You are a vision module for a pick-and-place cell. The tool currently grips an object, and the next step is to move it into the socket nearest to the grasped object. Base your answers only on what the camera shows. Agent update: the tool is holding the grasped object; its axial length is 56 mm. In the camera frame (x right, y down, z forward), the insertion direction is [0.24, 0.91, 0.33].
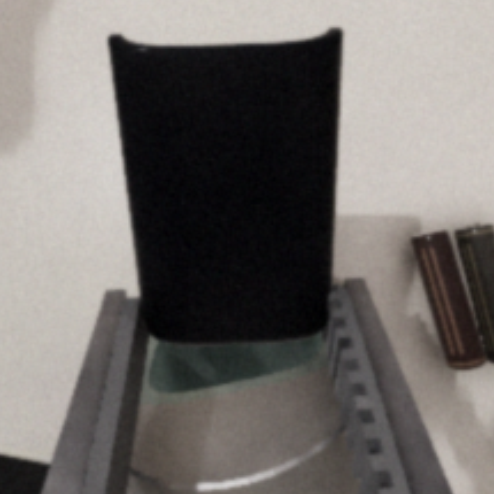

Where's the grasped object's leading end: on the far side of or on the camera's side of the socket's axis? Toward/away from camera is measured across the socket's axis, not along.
Camera's side

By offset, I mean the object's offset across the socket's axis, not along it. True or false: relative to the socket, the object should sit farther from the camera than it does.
True

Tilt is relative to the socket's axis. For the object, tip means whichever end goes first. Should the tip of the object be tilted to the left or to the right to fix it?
The tip should be tilted to the right.

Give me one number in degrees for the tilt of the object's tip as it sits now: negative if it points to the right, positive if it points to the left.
+12°

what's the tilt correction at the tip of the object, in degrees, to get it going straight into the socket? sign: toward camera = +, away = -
+3°

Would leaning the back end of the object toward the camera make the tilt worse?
Yes

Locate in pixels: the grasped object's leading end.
[237, 323]

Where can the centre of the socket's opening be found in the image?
[234, 344]

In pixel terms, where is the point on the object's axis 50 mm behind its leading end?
[227, 68]

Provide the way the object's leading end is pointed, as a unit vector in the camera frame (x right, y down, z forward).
[0.03, 0.94, 0.34]

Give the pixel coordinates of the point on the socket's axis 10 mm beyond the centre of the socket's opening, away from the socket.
[223, 308]

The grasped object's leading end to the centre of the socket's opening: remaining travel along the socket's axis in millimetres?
11 mm

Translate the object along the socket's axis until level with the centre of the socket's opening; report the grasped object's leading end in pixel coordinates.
[250, 365]

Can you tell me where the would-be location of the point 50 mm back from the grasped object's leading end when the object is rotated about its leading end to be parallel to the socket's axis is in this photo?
[163, 77]
